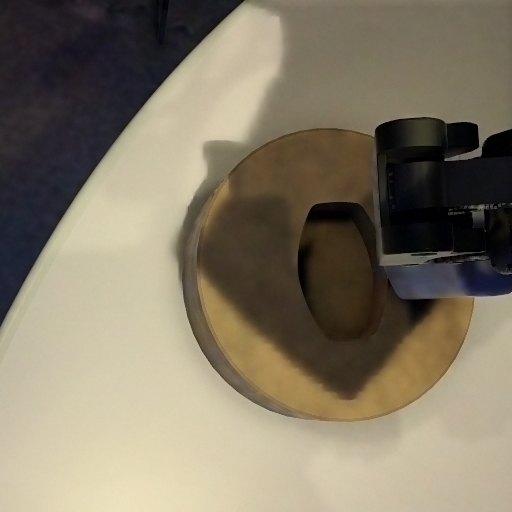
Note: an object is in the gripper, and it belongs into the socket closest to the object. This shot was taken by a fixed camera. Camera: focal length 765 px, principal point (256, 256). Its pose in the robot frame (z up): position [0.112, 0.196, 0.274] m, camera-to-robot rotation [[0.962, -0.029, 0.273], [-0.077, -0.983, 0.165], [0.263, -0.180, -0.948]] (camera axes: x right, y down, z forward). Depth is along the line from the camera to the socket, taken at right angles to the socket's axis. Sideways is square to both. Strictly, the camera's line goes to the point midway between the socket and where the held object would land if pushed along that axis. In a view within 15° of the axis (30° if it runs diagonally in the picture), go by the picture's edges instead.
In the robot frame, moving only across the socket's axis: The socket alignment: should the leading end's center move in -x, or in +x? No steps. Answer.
-x
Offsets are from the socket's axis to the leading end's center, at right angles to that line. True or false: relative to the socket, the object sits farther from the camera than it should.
True
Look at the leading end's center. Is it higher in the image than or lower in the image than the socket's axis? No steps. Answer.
Higher
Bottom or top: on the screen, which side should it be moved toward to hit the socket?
bottom
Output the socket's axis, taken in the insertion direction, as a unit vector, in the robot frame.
[0.00, 0.00, -1.00]
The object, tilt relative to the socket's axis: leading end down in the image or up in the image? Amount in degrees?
Up, 7 degrees
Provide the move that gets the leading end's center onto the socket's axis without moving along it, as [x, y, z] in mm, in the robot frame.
[-25.9, -10.5, 0.0]
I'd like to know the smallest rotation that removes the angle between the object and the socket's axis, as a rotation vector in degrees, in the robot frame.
[-6, -3, 0]
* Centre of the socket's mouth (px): (343, 269)
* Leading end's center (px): (413, 235)
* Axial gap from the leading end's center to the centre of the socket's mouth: 5.0 mm
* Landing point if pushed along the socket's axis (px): (407, 238)
